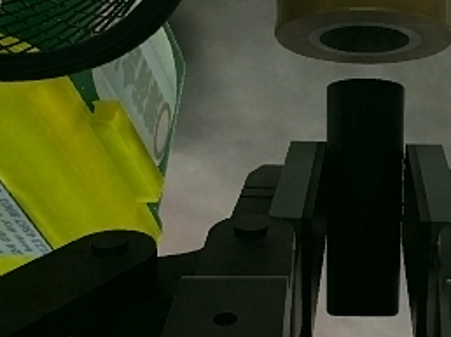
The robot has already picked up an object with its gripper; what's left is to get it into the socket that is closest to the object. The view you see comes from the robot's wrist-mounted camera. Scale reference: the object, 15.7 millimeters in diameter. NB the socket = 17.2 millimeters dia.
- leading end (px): [365, 88]
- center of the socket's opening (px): [364, 40]
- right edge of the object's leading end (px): [405, 88]
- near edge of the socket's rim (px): [364, 25]
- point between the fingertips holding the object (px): [365, 204]
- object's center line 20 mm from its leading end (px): [364, 188]
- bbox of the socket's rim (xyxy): [319, 25, 410, 52]
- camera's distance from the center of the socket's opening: 15.6 cm
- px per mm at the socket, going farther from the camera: 1.6
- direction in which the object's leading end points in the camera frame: [0.02, -0.97, 0.26]
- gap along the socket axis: 7 mm
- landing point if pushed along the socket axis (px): [366, 54]
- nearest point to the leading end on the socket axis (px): [364, 75]

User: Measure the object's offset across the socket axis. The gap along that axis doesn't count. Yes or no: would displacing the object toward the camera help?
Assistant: Yes

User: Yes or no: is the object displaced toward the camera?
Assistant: No

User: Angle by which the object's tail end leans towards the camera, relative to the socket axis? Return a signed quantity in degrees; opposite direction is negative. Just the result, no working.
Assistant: 0
